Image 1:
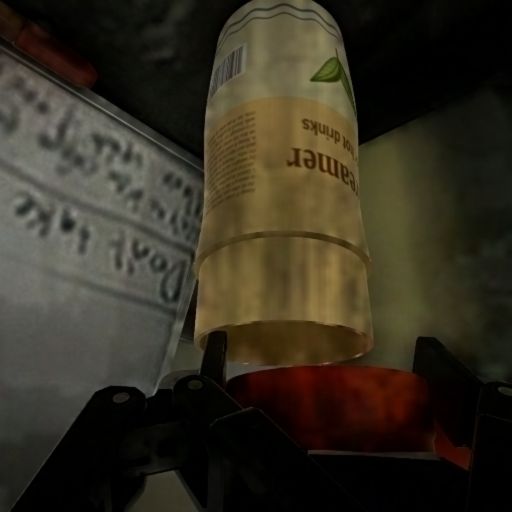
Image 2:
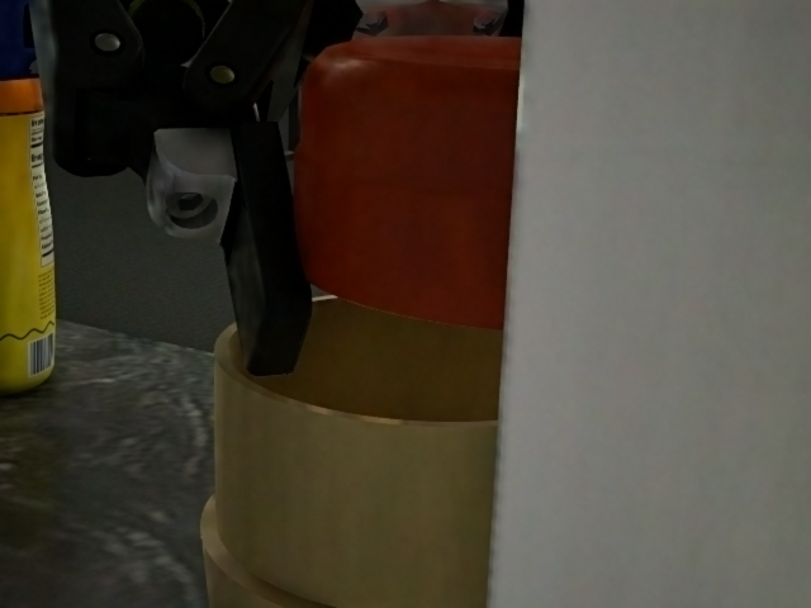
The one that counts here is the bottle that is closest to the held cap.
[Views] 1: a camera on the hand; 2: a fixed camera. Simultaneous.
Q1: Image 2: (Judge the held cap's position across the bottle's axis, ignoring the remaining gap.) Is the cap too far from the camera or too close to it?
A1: Too far from the camera, by 3.5 mm.

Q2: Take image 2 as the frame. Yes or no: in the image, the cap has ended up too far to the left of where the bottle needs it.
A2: No
